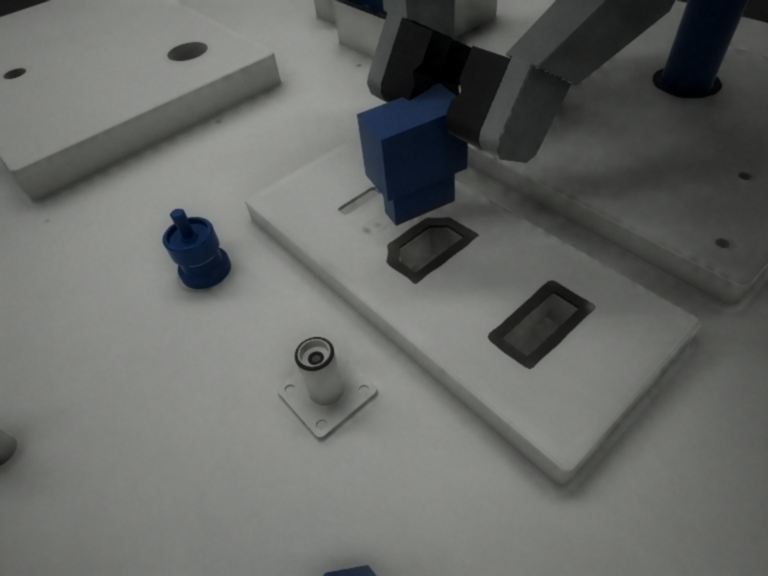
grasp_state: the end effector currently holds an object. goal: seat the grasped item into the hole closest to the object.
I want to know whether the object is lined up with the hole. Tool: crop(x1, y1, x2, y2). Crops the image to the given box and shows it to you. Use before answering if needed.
crop(330, 80, 560, 310)
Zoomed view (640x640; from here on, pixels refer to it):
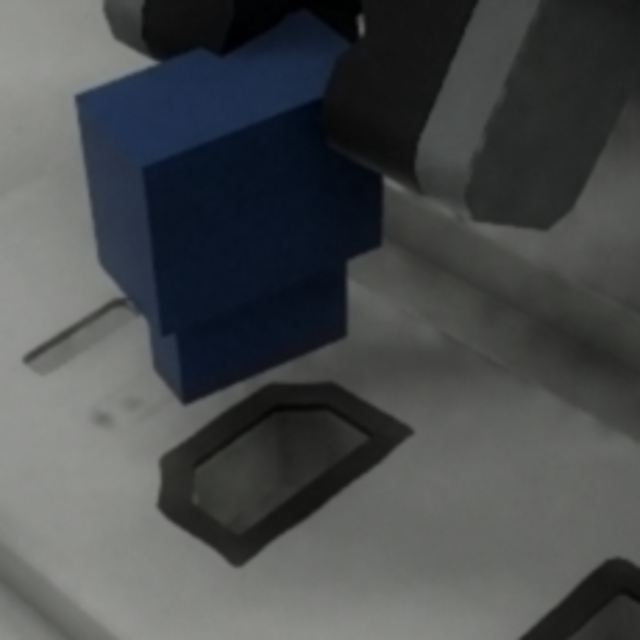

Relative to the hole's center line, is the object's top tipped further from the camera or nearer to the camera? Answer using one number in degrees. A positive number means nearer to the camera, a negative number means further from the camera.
0
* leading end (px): (245, 347)
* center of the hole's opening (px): (271, 458)
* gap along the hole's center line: 11.1 mm
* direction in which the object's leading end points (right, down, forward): [0.10, 0.64, 0.76]
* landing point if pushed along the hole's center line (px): (249, 433)
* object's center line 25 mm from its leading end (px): (229, 103)

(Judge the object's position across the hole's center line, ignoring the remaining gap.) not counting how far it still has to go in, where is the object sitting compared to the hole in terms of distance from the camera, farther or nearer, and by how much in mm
farther, 3.5 mm
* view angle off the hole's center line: 45 degrees
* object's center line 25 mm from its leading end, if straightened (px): (234, 103)
